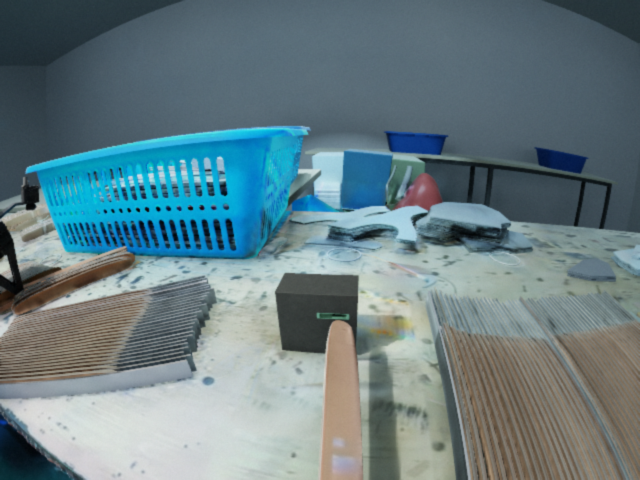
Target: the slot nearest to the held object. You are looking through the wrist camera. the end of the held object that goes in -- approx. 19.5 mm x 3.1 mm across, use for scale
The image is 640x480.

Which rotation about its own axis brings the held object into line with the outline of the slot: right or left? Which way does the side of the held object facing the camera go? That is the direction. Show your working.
Across its leading end, its midline runs from x=334, y=320 to x=347, y=324
Matched to the slot, that would run from x=334, y=322 to x=348, y=322
So it's rolled about 21° right
=> Left

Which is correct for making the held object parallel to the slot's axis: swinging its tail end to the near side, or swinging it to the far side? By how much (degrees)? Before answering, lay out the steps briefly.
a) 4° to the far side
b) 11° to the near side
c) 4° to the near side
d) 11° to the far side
If it were straight, the held object would be seen about 37° from end-on
It's seen about 41° from end-on
Its tail end leans 41 - 37 = 4° to the far side, so its leading end points to the near side
=> c

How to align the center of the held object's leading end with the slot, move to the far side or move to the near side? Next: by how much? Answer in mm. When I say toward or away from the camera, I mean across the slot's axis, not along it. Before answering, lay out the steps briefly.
Leading end at x=341, y=322, slot at x=332, y=316
Gap along the axis ≈ 8.1 mm
Pushed straight in, it lands at x=342, y=316
Its miss has a component of 1.4 px to the near side
Scale that way ≈ 1.07 px/mm
Offset = 1.4 / 1.07 = 1.3 mm
=> 1.3 mm to the far side

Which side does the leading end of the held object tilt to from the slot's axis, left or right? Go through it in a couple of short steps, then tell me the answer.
Leading end at x=341, y=322
50 mm back along its center line: x=342, y=375
If it were straight, that would be at x=334, y=370
The difference has a component of 7.8 px right
At about 1.67 px/mm, that's 7.8 / 1.67 = 4.7 mm
Its tail end leans asin(4.7 / 50) = 5° that way, so its leading end points left
=> Left
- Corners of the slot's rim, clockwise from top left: x=319, y=313, x=346, y=314, x=346, y=319, x=319, y=317
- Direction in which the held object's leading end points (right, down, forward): [0.05, -0.42, 0.91]
